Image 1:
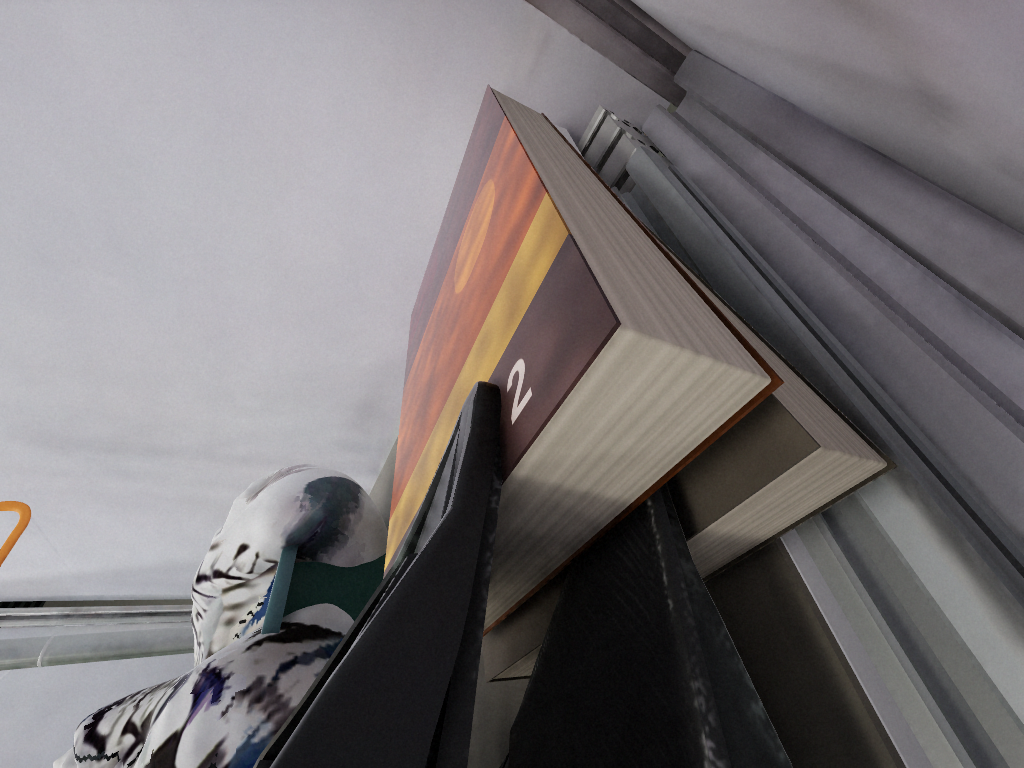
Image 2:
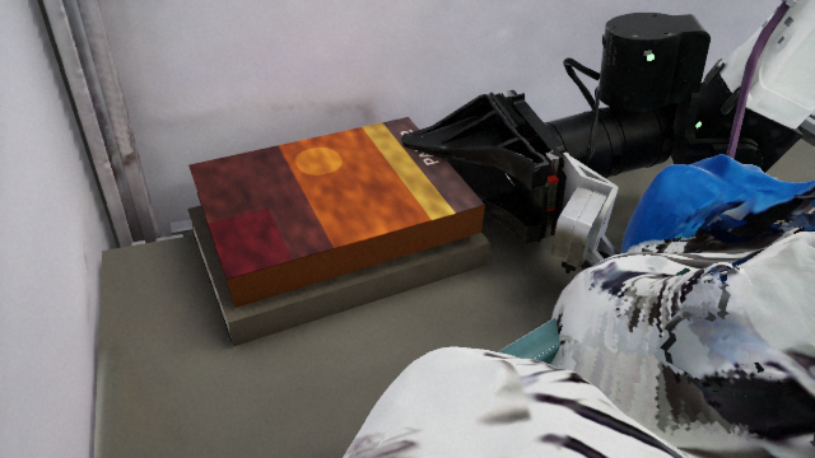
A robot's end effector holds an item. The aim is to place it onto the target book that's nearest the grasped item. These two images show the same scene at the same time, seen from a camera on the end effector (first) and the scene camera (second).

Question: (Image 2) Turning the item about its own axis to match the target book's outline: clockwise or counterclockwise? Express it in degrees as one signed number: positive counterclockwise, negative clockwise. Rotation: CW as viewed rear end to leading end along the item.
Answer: 1
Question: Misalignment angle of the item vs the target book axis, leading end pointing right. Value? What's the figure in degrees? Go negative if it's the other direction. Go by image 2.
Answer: 2
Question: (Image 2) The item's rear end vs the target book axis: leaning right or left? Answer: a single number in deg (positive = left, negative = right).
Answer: 2
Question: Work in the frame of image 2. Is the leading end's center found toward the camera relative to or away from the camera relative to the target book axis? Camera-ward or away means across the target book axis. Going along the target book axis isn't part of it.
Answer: Away
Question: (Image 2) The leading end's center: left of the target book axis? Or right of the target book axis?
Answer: Left
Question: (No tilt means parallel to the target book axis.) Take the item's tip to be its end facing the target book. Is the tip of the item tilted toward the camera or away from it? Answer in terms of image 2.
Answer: away
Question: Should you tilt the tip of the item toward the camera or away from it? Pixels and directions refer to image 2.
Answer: toward
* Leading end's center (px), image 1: (509, 336)
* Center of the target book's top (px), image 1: (516, 352)
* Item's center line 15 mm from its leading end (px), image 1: (474, 326)
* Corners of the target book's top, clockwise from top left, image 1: (536, 135), (821, 446), (485, 686), (450, 332)
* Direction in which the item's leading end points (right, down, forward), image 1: [0.90, 0.22, 0.37]
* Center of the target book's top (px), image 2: (337, 225)
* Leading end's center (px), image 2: (335, 212)
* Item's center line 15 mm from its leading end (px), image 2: (334, 197)
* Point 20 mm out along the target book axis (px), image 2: (337, 204)
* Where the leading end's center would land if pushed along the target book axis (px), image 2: (335, 219)
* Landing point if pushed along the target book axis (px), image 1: (524, 340)
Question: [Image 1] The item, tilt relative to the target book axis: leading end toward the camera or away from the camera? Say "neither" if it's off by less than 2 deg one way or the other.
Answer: Toward
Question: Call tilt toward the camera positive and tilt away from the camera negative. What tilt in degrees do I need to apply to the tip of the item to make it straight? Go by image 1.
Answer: -3°
